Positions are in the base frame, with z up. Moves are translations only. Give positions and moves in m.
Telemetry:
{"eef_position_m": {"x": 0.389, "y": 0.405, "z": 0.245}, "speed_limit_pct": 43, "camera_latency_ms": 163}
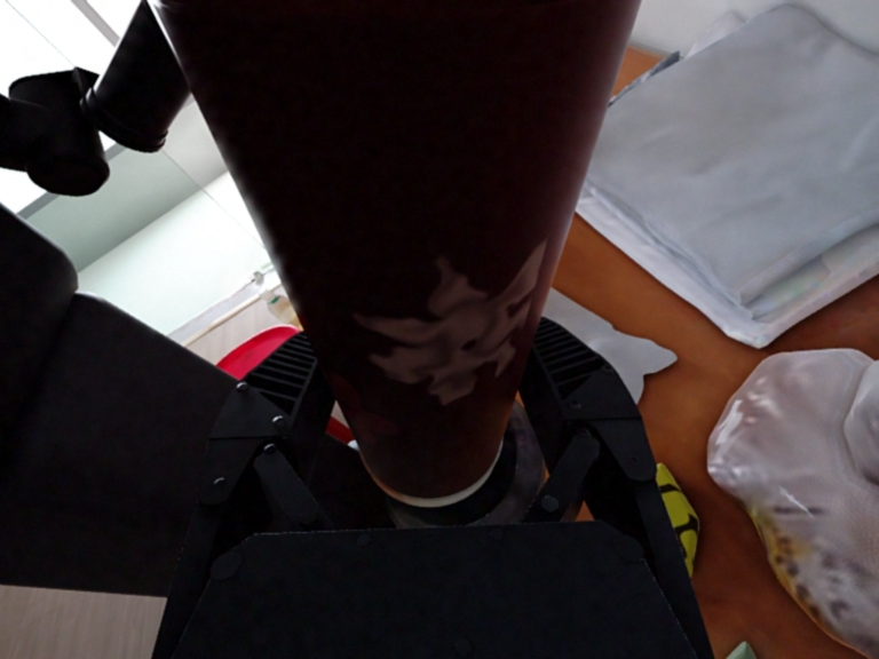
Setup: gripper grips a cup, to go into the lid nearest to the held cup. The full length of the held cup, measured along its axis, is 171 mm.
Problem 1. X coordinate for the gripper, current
0.389
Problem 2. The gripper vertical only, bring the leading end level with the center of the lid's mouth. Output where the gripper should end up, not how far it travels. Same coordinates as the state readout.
{"x": 0.389, "y": 0.405, "z": 0.221}
